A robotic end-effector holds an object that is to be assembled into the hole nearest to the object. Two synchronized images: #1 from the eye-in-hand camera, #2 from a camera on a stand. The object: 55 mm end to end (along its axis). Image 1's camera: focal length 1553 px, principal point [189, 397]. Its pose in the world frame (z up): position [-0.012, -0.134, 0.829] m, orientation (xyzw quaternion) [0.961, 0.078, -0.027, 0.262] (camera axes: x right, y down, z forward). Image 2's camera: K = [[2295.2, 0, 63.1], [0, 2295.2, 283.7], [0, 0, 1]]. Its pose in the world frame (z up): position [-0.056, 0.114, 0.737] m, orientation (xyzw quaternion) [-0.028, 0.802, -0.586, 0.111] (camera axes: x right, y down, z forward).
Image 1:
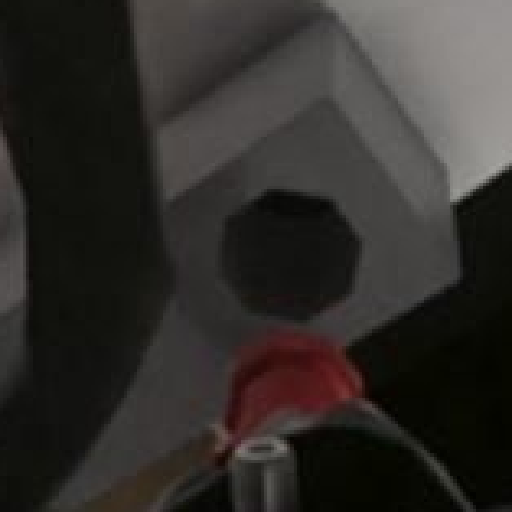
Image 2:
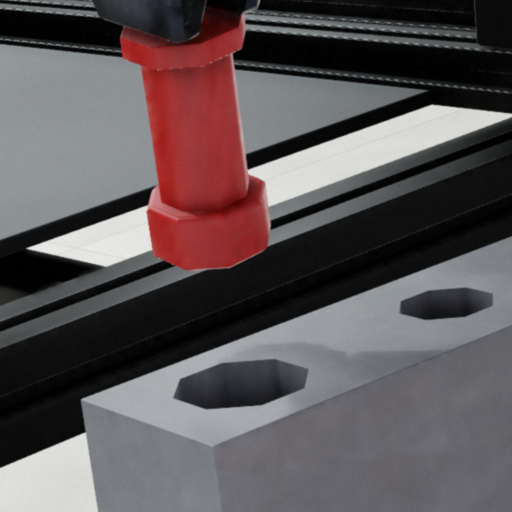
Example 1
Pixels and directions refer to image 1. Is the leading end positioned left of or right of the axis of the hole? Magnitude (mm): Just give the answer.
2 mm right
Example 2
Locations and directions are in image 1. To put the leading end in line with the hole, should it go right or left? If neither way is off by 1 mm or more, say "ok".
left
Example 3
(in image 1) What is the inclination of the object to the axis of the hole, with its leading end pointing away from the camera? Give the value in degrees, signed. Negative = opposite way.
+11
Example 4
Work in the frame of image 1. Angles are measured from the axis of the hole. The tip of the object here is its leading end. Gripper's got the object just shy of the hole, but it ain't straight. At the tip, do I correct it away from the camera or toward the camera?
Toward
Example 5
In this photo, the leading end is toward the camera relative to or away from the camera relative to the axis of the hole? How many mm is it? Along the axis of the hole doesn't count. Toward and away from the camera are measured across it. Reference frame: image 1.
12 mm away
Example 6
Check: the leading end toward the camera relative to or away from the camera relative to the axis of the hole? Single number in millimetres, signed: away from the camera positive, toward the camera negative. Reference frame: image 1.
+12
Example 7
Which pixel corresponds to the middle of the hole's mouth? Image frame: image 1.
[289, 257]
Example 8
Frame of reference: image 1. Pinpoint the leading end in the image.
[293, 391]
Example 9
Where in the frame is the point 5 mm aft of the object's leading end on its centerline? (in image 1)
[292, 402]
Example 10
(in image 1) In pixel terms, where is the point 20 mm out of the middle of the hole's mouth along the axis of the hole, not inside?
[283, 315]
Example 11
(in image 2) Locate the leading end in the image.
[212, 245]
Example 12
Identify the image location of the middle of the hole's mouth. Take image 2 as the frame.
[241, 383]
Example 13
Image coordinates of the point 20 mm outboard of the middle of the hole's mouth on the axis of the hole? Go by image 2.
[225, 267]
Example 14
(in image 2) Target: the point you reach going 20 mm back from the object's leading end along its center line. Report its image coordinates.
[197, 136]
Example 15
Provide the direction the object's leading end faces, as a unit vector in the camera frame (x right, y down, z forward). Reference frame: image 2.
[0.15, 0.88, 0.46]
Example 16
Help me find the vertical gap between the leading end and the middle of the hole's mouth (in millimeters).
20
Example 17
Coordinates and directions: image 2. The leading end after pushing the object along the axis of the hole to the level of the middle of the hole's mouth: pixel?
[228, 360]
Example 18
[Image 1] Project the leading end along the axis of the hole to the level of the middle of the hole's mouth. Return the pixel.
[297, 327]
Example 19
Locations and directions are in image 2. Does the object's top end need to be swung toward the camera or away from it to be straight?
The top end needs to be swung away from the camera.
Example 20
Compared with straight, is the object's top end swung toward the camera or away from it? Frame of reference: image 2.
The top end is swung toward the camera.
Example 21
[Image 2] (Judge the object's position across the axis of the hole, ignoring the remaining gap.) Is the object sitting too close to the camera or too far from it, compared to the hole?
Too far
